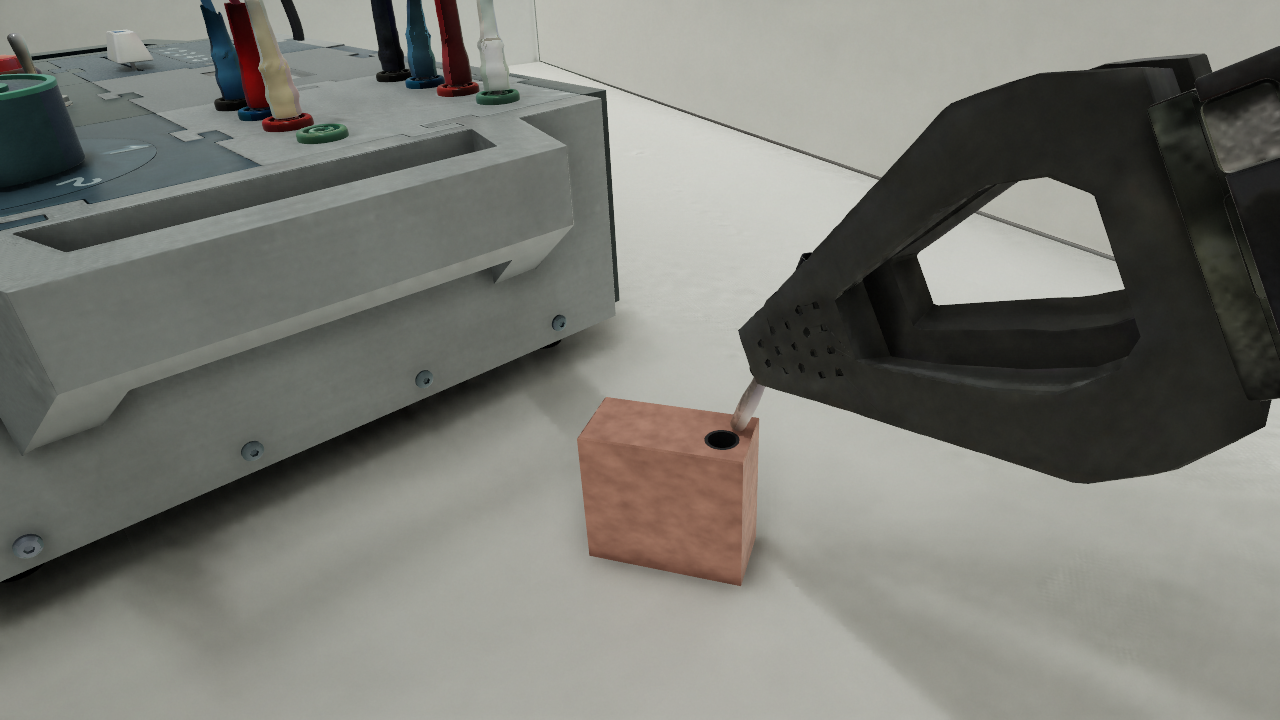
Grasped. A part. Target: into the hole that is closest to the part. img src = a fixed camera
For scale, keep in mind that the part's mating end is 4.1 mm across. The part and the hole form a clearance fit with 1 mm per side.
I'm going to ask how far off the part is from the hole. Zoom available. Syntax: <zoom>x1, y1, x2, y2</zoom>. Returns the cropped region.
<zoom>690, 340, 810, 460</zoom>
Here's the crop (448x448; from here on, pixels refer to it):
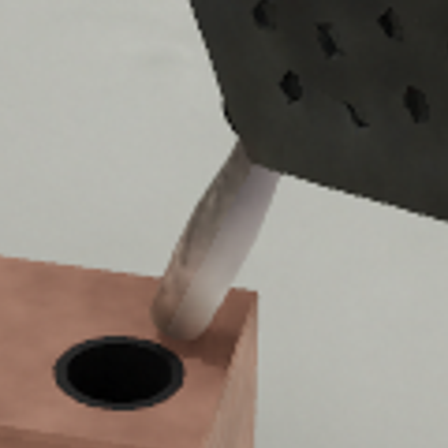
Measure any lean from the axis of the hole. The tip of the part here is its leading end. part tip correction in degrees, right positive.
19
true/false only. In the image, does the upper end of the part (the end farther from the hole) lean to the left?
false
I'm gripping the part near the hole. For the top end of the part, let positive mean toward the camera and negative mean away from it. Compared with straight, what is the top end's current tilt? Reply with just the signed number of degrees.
4
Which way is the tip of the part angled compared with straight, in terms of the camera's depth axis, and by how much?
Away from the camera, 4°
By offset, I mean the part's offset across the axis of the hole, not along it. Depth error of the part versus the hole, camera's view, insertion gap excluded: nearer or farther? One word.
farther
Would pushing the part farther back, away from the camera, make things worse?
Yes
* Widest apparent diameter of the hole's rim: 106 px
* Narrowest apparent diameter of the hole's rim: 60 px
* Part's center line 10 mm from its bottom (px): (231, 200)
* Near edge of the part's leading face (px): (172, 347)
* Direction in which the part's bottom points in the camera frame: [-0.27, 0.79, 0.55]
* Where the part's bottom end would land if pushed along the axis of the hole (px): (172, 339)
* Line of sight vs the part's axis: 54°
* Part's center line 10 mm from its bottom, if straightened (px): (174, 185)
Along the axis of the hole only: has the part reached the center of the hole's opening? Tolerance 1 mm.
Yes
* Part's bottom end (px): (172, 328)
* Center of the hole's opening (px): (119, 372)
